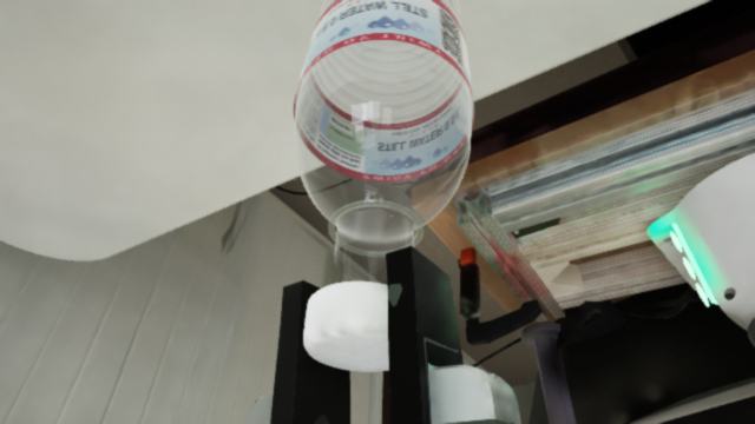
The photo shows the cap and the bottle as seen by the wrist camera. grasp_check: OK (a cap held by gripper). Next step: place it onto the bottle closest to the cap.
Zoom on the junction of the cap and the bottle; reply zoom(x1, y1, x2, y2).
zoom(240, 190, 430, 380)
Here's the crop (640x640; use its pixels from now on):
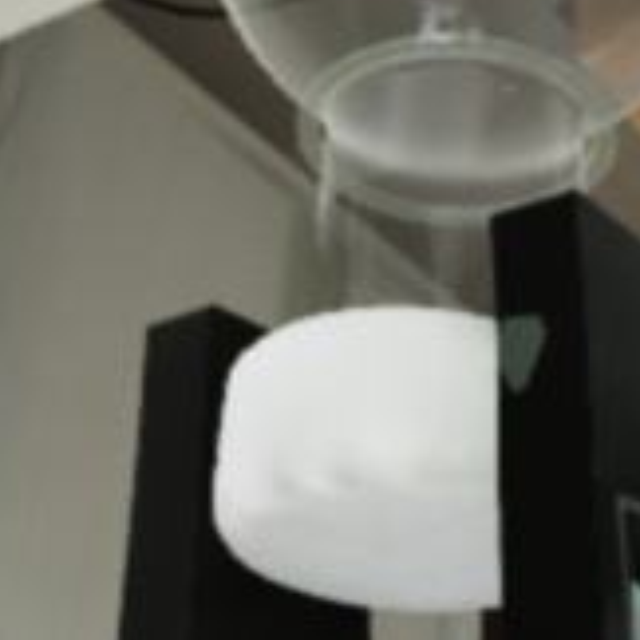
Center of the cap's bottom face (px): [417, 399]
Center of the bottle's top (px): [452, 241]
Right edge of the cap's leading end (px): [605, 411]
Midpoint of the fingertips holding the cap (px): [434, 302]
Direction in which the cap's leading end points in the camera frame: [0.05, -0.77, 0.63]
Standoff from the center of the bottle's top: 15.1 mm
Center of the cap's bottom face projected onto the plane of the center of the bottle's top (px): [428, 228]
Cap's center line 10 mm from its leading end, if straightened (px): [409, 529]
